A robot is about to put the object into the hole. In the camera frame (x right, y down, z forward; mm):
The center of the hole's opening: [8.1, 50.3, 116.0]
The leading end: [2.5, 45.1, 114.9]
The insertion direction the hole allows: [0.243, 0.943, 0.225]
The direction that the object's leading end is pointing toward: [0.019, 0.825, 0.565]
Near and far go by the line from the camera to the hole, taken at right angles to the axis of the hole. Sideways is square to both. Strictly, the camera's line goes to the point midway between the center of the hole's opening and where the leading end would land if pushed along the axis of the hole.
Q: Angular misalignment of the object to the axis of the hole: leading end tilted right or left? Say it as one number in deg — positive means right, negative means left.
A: -9
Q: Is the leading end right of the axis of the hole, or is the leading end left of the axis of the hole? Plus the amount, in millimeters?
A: left, 4 mm
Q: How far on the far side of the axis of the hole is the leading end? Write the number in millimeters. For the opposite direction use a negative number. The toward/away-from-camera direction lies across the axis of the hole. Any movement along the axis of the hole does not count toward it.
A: +1
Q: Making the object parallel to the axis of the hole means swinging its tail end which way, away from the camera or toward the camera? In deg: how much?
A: away, 23°
